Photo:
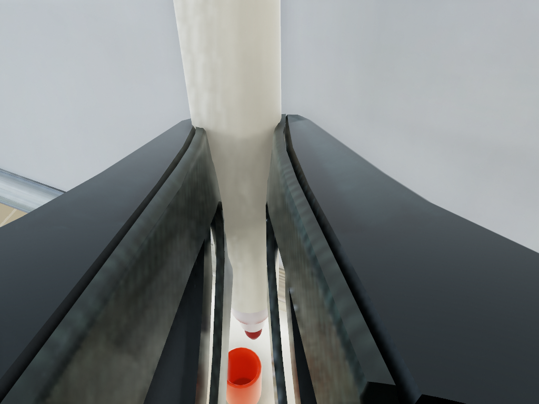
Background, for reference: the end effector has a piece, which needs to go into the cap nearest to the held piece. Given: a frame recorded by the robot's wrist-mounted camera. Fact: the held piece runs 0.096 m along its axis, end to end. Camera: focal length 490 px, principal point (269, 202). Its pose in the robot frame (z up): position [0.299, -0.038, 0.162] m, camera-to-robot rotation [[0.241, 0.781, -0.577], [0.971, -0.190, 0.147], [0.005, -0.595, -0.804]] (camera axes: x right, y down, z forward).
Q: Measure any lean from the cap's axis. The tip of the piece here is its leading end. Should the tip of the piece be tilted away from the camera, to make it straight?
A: Yes

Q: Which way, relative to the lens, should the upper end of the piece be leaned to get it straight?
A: Toward the lens

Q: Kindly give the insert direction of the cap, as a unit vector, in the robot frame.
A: [0.00, 0.00, -1.00]

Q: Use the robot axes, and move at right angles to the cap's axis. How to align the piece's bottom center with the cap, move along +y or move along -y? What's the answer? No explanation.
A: -y

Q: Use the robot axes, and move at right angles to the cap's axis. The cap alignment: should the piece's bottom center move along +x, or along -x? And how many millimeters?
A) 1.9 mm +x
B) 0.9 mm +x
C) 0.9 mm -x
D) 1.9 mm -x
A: C

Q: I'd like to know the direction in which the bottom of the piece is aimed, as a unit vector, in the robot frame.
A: [0.08, 0.00, -1.00]

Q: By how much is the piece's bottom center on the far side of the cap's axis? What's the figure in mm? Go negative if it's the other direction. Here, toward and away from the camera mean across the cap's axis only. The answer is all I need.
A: -0.5

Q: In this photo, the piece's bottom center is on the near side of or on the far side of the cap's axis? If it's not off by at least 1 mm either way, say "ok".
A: ok

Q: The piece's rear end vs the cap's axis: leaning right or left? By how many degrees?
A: 0°

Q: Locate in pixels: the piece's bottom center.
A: (253, 336)

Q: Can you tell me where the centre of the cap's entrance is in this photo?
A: (240, 366)

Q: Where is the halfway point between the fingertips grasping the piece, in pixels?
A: (240, 160)

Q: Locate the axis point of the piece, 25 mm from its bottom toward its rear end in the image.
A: (249, 274)

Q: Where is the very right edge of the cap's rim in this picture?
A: (258, 364)

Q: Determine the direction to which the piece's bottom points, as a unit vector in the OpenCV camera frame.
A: [0.01, 0.66, 0.75]

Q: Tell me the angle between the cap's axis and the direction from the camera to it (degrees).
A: 18

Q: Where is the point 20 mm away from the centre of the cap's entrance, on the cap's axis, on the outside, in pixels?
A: (237, 337)

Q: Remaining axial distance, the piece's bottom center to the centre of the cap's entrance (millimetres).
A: 20.7 mm

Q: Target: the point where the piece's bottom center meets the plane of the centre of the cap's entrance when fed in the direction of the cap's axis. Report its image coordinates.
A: (255, 367)

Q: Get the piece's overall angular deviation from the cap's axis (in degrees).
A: 5
